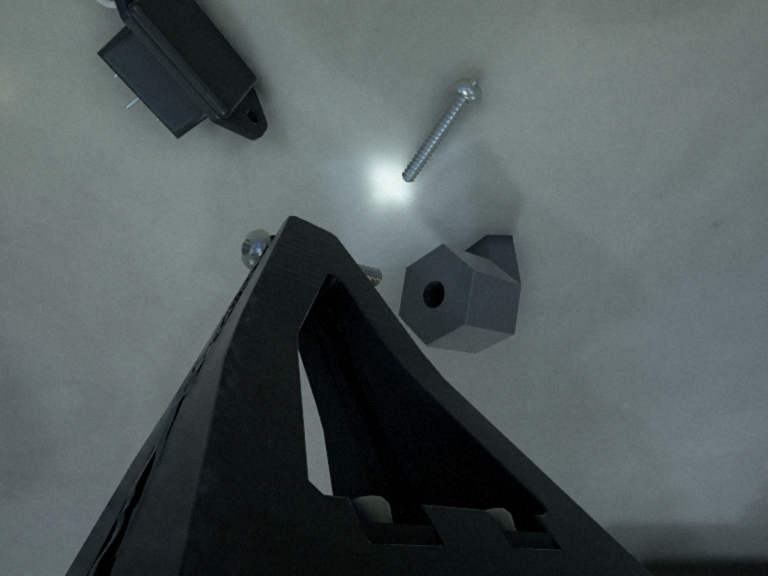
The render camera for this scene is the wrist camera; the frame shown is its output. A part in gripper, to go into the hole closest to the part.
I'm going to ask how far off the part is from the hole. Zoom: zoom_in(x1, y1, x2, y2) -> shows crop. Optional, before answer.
zoom_in(340, 210, 550, 420)
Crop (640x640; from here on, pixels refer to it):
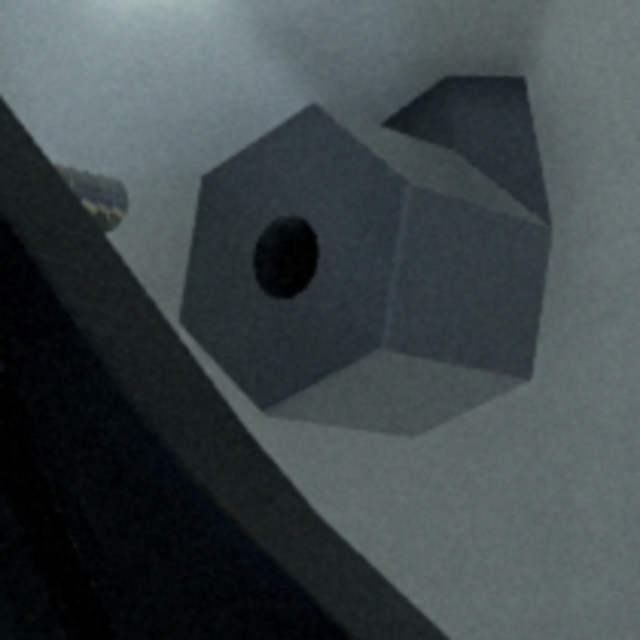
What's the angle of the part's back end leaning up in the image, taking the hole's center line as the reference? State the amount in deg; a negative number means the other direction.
-1
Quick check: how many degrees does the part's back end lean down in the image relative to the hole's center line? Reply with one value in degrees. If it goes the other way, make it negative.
1
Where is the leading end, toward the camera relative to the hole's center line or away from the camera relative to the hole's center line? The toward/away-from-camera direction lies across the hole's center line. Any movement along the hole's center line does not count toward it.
toward
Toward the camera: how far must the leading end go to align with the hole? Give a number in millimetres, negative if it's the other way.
-8
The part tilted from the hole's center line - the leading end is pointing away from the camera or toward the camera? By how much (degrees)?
0 degrees
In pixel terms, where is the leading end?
(117,207)
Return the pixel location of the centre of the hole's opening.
(285,257)
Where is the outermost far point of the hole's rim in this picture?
(254,249)
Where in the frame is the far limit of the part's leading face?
(99,202)
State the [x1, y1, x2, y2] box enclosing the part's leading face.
[98, 179, 137, 235]
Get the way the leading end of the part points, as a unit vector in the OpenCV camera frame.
[0.71, 0.15, 0.68]
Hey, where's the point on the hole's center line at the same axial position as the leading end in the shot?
(48,198)
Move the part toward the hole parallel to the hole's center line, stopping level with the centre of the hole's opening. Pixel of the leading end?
(355,267)
